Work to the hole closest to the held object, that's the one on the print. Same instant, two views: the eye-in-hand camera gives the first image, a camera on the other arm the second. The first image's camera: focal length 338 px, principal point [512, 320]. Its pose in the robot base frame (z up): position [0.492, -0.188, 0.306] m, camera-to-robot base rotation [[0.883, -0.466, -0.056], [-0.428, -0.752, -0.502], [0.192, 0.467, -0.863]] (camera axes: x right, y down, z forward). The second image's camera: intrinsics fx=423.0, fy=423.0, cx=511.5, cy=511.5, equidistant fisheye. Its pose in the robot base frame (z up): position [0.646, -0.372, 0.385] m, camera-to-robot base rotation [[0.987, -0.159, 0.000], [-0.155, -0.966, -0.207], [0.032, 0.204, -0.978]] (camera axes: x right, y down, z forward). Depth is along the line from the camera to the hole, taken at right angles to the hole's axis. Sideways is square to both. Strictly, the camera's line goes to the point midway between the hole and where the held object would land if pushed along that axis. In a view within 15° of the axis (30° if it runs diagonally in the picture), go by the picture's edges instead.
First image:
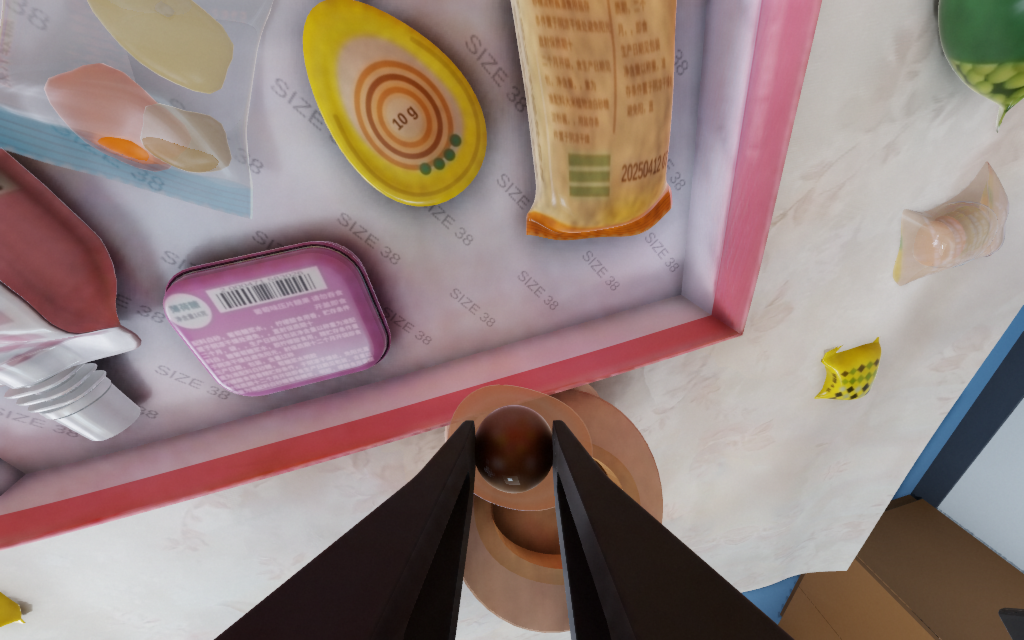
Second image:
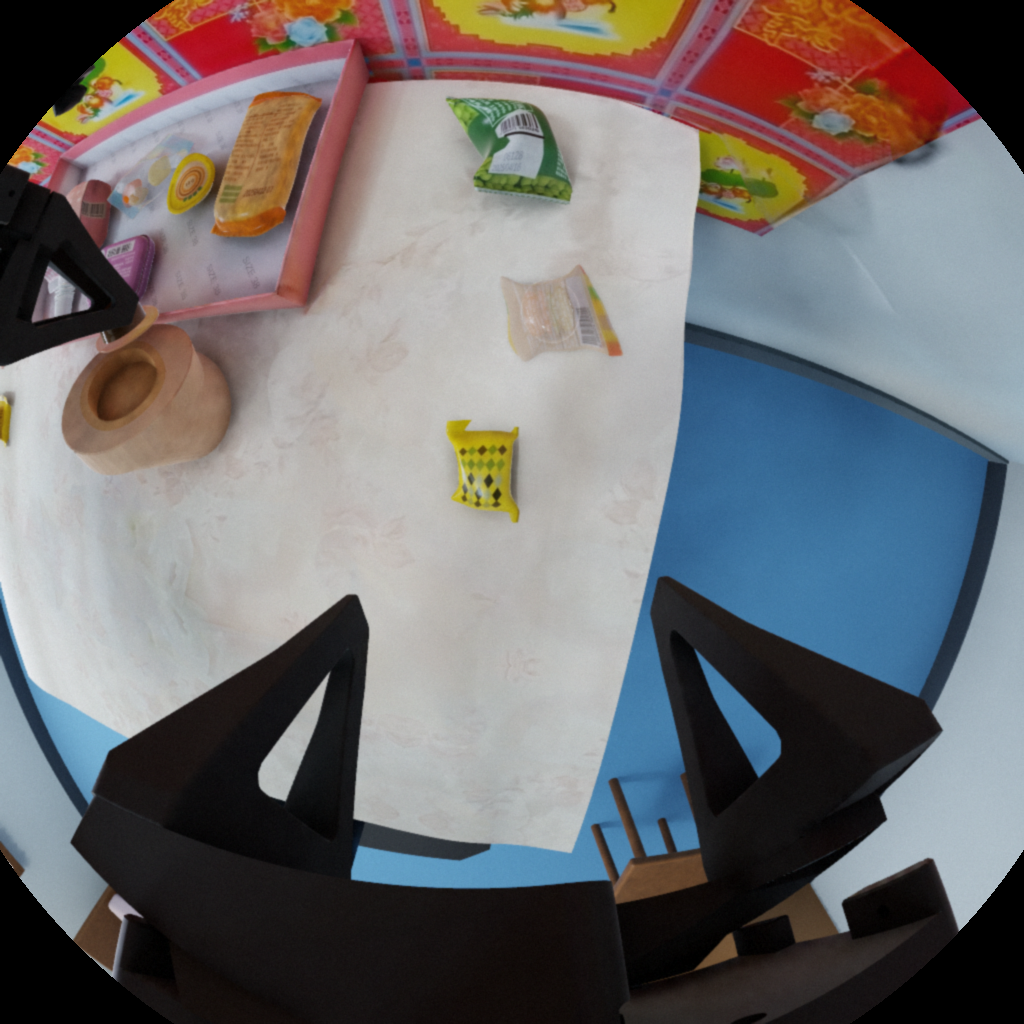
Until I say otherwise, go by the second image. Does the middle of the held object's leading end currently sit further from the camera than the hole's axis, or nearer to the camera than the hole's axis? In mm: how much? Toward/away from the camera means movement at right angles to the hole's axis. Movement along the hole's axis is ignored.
Further, 24.0 mm
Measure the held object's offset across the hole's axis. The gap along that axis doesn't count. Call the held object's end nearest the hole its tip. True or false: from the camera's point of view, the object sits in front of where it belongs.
False
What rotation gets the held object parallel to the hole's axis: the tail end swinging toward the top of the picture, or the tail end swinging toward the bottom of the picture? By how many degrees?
Down, 3 degrees
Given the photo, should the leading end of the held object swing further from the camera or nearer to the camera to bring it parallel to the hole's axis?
Further
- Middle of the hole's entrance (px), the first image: [560, 503]
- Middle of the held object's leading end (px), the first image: [519, 442]
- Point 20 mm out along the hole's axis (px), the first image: [580, 525]
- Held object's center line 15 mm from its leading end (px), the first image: [519, 445]
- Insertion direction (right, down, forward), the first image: [-0.17, 0.18, 0.97]
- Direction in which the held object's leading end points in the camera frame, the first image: [0.02, 0.29, 0.96]
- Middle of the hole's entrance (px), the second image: [122, 381]
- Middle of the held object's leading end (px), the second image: [128, 327]
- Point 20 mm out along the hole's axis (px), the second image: [105, 354]
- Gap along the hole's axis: 10.4 mm
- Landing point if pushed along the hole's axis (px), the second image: [135, 341]
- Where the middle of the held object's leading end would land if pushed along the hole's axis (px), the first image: [514, 437]
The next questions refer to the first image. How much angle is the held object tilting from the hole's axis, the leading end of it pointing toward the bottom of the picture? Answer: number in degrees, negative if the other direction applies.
6
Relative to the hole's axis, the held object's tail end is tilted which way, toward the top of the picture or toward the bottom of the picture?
Up
